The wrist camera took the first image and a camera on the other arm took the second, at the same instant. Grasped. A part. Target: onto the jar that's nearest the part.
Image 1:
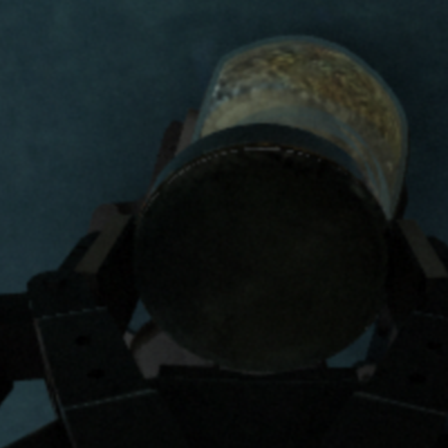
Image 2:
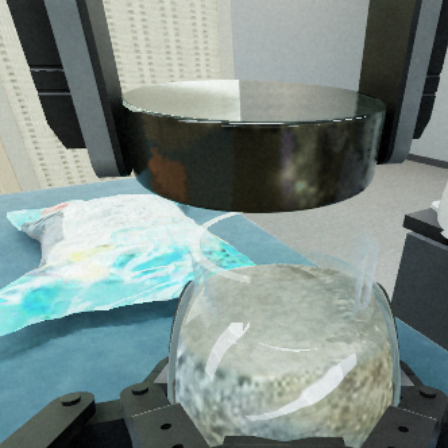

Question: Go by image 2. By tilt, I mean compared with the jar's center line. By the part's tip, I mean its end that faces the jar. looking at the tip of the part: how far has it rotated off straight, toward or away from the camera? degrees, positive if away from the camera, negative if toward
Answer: +5°
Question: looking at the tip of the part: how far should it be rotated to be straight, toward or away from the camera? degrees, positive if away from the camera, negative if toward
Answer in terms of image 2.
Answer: -5°
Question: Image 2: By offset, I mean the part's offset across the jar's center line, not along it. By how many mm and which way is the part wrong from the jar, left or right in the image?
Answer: 8 mm left
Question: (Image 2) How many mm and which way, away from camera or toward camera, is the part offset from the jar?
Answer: 1 mm toward the camera.
